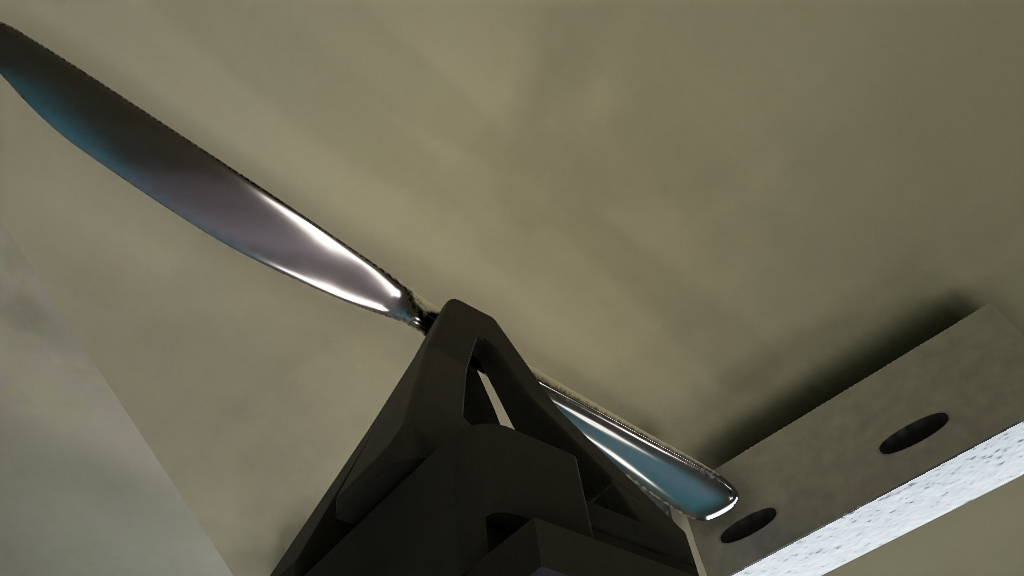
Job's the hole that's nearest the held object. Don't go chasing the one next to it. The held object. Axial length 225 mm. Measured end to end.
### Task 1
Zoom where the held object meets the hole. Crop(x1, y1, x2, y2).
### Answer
crop(580, 296, 860, 576)
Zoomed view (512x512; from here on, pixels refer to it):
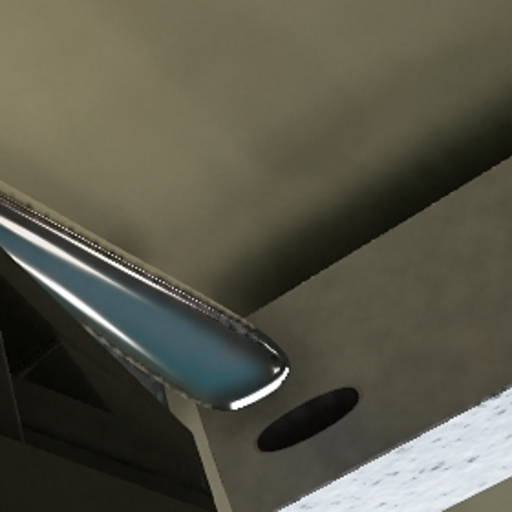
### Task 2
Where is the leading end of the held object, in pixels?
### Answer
(265, 392)
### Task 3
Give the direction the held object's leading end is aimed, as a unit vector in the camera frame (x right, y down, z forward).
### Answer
[0.79, 0.54, 0.30]
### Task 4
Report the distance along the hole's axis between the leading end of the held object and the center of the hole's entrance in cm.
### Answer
0.5 cm
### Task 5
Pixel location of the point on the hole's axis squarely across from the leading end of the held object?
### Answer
(289, 409)
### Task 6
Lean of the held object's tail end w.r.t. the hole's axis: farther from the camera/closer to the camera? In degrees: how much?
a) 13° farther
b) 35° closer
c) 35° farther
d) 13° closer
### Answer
a
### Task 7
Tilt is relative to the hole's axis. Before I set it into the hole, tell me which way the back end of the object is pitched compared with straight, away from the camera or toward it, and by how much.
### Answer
Away from the camera by 13°
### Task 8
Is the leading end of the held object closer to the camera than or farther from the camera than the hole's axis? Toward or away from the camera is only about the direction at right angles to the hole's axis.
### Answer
Farther
